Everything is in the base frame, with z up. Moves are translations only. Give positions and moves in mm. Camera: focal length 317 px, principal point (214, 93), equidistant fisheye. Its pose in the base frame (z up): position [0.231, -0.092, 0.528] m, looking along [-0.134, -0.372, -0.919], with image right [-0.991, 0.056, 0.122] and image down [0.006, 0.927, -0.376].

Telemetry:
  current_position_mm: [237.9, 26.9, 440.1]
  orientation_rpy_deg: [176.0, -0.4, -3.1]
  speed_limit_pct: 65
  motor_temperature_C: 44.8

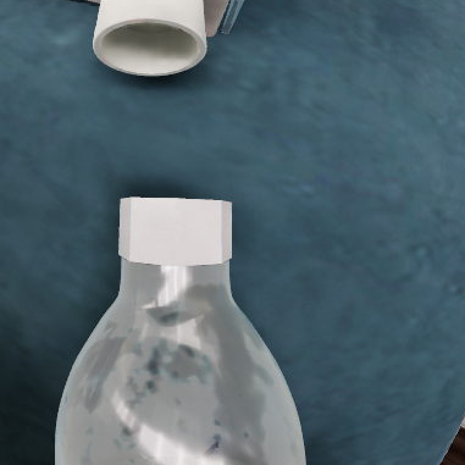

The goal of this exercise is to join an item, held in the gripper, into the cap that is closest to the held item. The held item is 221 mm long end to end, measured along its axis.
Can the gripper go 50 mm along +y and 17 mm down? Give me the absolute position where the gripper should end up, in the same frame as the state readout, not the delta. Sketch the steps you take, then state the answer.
Now at [237.9, 26.9, 440.1]
Move by [0.0, 50.0, -17.0]
x: 237.9 + 0.0 = 237.9
y: 26.9 + 50.0 = 76.9
z: 440.1 - 17.0 = 423.1
Final answer: [237.9, 76.9, 423.1]
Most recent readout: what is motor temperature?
44.8 C
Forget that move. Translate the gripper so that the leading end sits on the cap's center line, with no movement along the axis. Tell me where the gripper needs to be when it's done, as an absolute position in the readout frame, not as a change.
[244.7, 26.9, 440.2]
